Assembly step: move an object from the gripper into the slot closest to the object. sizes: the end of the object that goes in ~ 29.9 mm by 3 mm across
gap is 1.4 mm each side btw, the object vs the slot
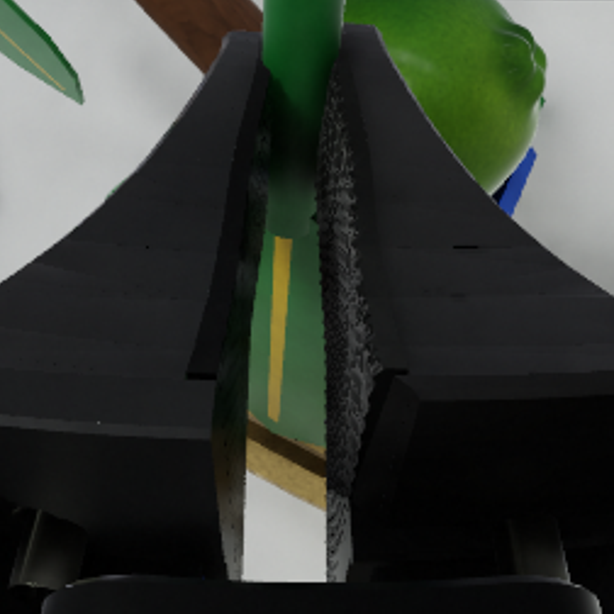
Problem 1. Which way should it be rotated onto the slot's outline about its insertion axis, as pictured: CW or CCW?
CCW
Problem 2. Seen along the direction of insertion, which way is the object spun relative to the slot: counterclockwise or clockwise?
It's spun clockwise.
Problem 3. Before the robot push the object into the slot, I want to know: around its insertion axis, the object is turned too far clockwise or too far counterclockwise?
Too far clockwise
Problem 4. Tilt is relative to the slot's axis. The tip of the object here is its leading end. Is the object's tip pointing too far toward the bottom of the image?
Yes
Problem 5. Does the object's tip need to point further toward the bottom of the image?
No
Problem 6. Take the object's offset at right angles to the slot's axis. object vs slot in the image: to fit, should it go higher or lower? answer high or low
low
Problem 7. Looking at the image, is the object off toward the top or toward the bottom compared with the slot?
It's off toward the top of the image.
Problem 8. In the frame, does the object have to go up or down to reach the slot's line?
It has to go down in the frame.
